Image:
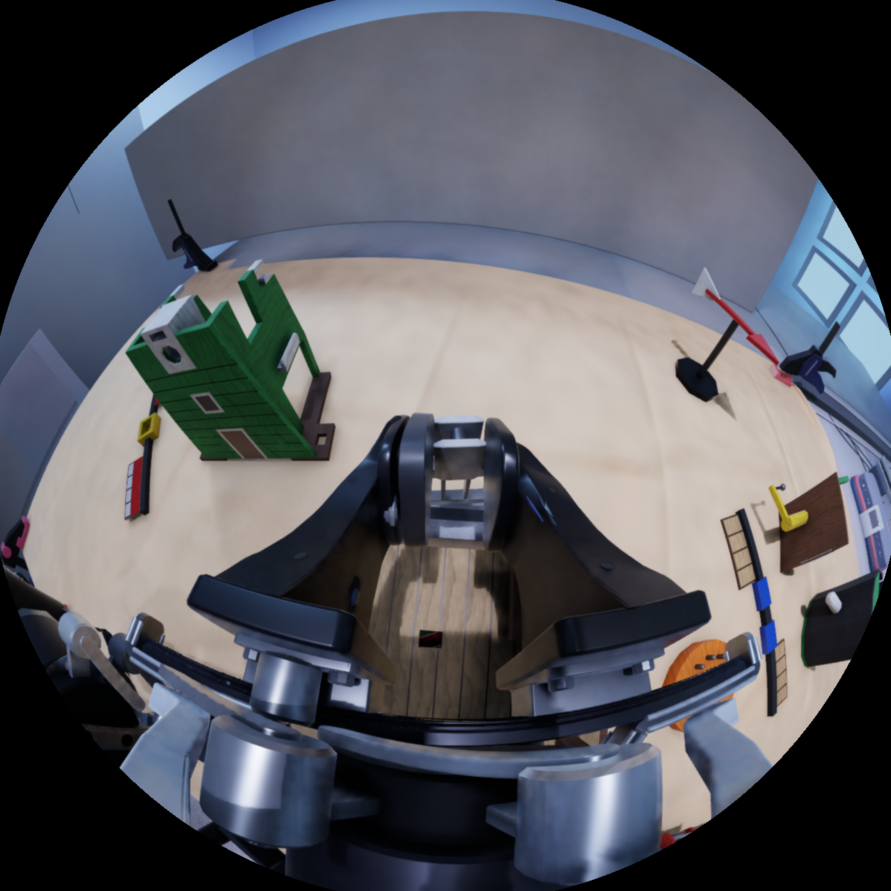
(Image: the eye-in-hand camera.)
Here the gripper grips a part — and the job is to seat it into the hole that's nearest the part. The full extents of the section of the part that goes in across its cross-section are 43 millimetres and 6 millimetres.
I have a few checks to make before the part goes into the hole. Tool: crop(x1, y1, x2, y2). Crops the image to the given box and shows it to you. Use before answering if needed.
crop(380, 390, 530, 540)
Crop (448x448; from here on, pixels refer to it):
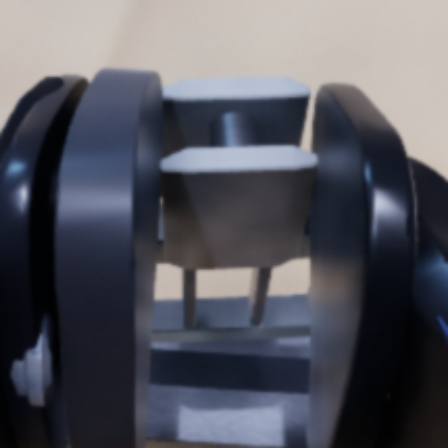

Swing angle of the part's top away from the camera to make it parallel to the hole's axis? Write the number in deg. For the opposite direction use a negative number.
0

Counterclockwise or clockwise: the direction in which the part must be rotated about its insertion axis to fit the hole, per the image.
clockwise

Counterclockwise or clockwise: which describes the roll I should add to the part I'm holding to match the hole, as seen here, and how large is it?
Clockwise, 6°.

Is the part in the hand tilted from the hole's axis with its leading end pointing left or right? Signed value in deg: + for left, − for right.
0

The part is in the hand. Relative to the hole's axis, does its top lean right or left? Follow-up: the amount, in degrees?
0°

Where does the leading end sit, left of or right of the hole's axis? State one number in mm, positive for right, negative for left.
-2.0

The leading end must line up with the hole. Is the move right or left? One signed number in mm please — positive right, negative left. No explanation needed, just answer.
2.0

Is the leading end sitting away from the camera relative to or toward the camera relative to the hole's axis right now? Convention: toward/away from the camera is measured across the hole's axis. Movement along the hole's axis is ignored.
away

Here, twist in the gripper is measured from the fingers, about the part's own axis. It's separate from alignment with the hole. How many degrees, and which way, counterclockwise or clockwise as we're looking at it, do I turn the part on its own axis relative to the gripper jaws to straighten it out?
5 degrees clockwise

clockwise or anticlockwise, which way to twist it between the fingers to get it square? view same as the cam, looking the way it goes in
clockwise
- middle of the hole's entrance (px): [228, 371]
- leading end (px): [220, 332]
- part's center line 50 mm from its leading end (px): [232, 190]
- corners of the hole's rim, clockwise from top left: [112, 345], [345, 360], [344, 395], [108, 381]
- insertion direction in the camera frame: [0.00, 0.52, 0.85]
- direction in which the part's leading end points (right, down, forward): [-0.01, 0.52, 0.85]
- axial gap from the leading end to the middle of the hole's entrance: 14.1 mm
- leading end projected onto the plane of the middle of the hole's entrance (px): [218, 359]
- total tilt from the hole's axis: 0°
